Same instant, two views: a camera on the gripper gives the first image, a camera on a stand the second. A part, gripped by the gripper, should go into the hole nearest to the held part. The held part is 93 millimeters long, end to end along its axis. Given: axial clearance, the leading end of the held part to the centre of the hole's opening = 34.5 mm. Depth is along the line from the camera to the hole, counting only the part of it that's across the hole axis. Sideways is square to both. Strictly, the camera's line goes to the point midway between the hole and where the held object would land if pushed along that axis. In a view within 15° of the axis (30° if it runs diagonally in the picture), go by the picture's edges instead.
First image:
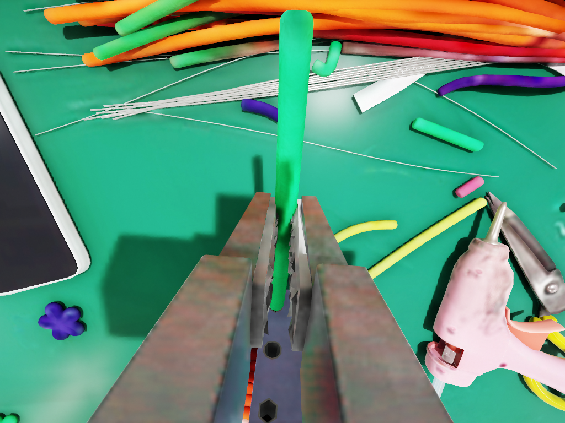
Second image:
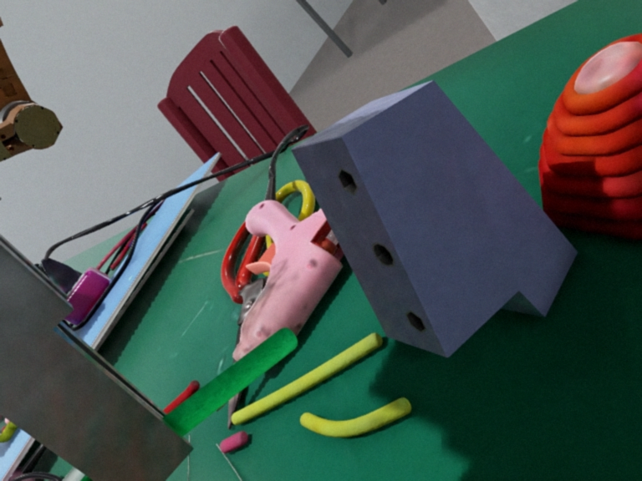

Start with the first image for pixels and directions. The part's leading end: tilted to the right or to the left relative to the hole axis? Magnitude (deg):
1 deg right
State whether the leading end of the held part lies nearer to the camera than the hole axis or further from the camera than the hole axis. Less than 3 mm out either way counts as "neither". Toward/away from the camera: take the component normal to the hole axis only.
neither
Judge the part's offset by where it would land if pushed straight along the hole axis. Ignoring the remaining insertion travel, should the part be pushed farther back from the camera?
No.
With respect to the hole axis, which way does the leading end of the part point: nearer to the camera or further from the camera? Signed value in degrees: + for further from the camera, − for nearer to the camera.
0
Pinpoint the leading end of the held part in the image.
(276, 305)
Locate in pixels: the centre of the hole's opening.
(272, 349)
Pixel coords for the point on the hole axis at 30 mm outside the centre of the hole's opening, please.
(275, 316)
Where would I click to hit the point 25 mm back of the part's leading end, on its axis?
(279, 264)
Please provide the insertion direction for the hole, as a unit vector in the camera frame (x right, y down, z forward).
[-0.07, 0.80, 0.59]
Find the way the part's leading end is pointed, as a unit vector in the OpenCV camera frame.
[-0.06, 0.80, 0.59]
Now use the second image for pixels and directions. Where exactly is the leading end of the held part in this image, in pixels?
(292, 334)
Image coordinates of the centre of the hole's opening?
(383, 255)
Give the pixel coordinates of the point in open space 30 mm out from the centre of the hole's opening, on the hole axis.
(302, 317)
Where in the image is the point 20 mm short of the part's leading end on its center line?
(229, 384)
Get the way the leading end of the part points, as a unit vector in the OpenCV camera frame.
[0.75, -0.53, 0.41]
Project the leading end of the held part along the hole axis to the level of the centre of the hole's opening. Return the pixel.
(386, 261)
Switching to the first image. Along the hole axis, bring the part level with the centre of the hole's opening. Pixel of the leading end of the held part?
(272, 345)
